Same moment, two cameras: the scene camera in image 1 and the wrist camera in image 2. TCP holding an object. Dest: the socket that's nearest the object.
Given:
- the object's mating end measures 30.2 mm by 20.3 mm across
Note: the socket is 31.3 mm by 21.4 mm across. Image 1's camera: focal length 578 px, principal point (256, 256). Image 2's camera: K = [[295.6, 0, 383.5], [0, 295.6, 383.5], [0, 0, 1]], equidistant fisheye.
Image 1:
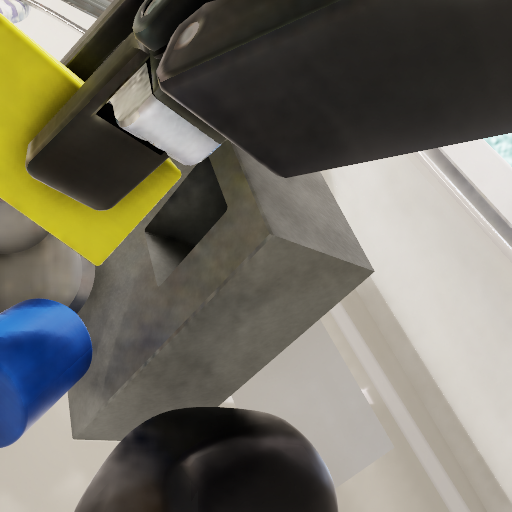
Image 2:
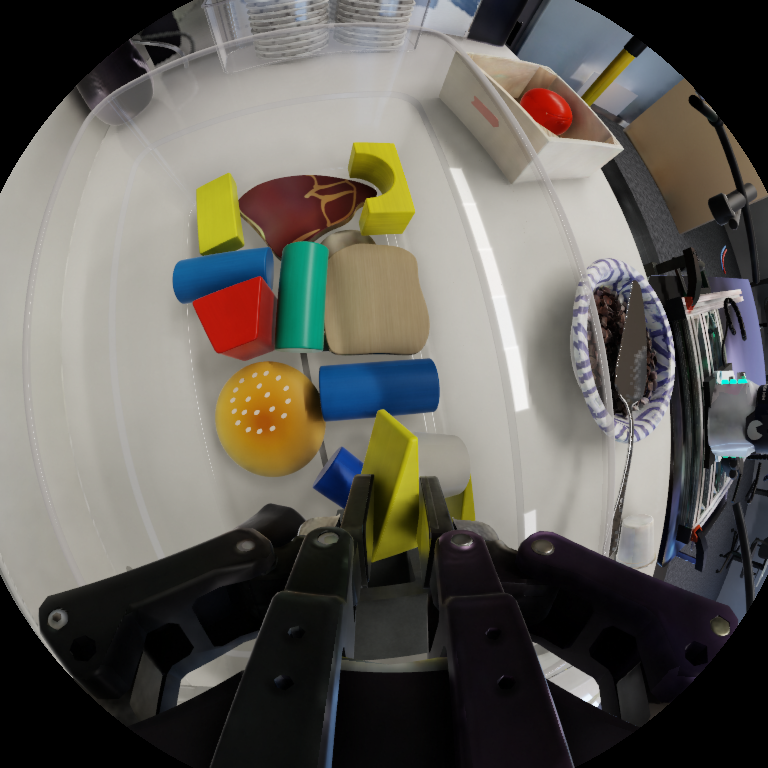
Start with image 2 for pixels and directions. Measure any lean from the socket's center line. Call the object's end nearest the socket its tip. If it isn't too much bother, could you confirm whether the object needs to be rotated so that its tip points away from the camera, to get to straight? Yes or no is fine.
No
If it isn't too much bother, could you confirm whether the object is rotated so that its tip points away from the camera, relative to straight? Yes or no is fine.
Yes
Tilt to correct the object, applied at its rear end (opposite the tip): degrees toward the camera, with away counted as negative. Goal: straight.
-15.6°
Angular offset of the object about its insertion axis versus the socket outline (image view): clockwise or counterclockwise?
counterclockwise
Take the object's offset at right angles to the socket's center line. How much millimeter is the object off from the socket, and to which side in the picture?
0.6 mm to the right
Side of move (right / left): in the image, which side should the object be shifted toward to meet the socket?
Left
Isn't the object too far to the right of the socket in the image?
Yes
